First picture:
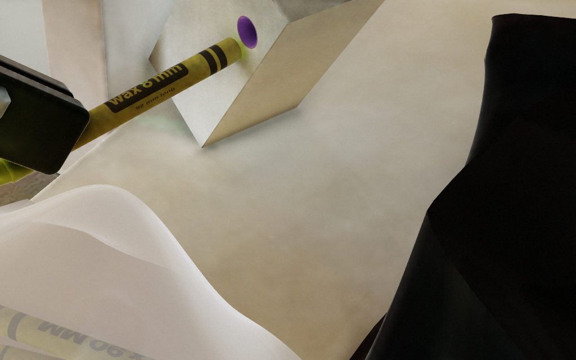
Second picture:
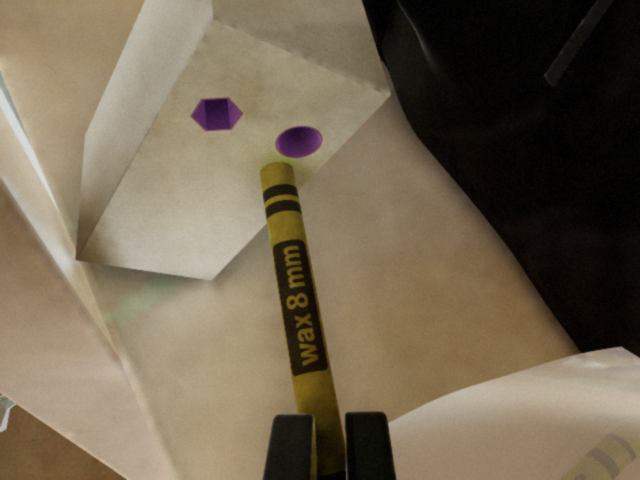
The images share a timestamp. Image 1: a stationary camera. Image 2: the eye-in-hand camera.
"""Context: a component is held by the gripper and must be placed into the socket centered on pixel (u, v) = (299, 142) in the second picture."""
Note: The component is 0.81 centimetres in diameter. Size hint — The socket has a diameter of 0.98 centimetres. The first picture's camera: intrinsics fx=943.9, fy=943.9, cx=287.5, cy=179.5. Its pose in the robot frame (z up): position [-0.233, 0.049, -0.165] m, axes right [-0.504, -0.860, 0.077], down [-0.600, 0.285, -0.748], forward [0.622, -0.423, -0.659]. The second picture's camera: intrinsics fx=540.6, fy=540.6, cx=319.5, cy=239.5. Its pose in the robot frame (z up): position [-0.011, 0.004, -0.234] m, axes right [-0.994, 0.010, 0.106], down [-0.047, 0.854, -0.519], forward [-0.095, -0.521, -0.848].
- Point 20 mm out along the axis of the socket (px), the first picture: [194, 51]
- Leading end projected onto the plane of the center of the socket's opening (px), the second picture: [275, 167]
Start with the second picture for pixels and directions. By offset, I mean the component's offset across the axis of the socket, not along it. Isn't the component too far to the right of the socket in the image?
No
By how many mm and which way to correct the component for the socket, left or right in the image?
6 mm right
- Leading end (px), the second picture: [276, 170]
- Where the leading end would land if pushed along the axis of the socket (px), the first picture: [236, 47]
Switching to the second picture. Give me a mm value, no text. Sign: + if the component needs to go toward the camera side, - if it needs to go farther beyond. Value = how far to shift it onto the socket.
7
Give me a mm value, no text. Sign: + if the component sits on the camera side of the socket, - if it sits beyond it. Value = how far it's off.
-7
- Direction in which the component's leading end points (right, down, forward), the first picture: [0.76, -0.48, 0.44]
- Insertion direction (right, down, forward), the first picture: [0.78, -0.37, 0.51]
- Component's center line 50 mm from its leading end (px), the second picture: [313, 386]
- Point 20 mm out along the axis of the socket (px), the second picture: [312, 216]
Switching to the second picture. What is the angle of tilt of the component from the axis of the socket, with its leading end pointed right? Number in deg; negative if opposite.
-1
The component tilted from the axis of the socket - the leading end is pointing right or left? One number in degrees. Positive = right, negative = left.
-1
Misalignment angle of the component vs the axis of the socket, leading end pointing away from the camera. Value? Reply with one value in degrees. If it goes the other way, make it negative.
-7
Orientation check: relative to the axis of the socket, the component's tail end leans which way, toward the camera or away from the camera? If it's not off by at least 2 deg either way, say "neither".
Away
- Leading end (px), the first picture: [234, 48]
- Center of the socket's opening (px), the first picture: [247, 32]
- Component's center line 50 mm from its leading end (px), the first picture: [102, 119]
